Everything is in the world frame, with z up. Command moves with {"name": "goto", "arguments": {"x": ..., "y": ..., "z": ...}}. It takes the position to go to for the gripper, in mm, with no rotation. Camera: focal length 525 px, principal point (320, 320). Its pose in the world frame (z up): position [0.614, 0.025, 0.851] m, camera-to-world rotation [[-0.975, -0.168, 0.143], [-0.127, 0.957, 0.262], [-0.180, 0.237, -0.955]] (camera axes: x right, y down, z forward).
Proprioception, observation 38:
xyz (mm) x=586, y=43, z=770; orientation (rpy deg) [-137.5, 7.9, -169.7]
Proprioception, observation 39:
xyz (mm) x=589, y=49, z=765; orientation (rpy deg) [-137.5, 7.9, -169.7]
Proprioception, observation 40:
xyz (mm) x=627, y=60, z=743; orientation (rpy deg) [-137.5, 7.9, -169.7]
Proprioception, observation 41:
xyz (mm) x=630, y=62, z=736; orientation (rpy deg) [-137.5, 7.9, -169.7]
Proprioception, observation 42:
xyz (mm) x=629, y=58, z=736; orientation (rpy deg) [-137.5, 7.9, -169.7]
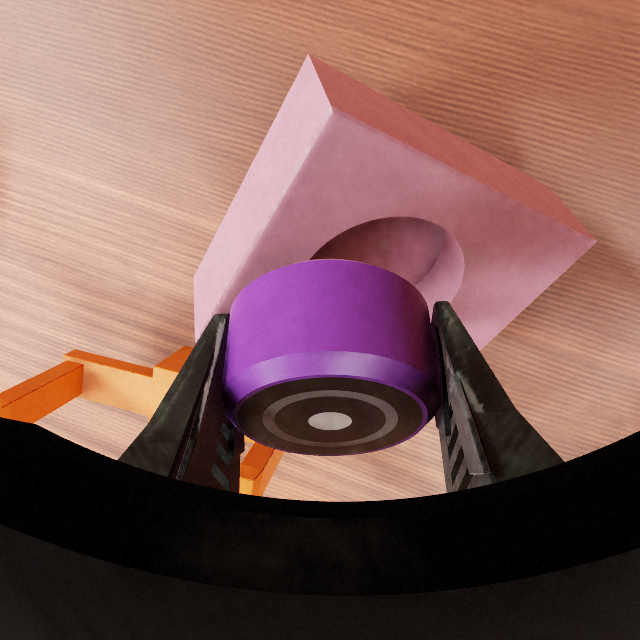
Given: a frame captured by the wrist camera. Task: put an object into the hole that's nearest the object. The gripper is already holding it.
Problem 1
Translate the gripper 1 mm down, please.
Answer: {"name": "goto", "arguments": {"x": 629, "y": 58, "z": 735}}
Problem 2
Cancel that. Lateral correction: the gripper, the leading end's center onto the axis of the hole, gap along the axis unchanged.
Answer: {"name": "goto", "arguments": {"x": 612, "y": 63, "z": 724}}
